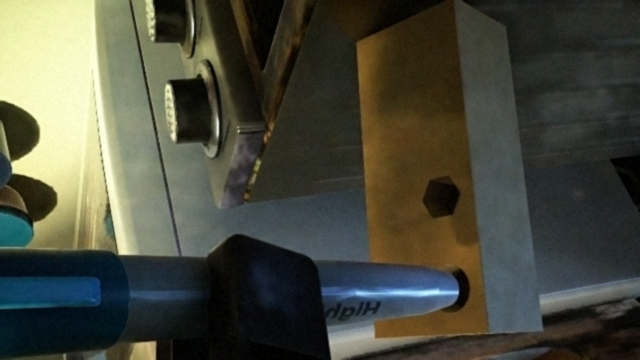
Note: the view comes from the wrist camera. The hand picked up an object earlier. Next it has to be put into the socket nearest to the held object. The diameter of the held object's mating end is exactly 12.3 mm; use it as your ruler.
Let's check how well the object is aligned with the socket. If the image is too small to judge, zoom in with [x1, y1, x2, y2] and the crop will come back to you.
[340, 90, 610, 360]
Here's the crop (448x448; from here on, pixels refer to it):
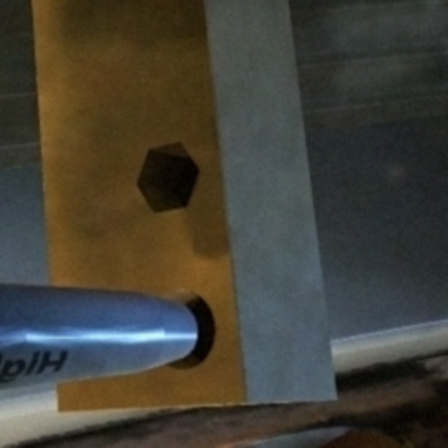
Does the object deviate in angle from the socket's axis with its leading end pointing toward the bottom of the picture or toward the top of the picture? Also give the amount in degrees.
2° up
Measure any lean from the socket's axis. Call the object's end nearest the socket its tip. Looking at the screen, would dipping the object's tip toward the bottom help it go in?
Yes
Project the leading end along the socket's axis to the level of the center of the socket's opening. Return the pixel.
(216, 332)
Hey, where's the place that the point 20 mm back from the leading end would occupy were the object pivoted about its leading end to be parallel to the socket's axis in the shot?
(95, 326)
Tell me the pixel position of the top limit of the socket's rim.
(181, 289)
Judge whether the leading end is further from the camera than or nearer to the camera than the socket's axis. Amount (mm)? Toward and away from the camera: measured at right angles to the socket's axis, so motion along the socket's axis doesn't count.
7 mm nearer
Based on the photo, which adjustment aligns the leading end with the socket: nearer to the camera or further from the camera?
Further
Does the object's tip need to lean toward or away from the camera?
It needs to lean toward the camera.
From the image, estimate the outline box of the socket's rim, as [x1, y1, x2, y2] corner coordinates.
[148, 289, 215, 369]
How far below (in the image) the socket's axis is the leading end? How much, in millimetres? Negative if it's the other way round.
0
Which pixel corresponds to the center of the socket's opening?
(180, 329)
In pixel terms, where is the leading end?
(173, 330)
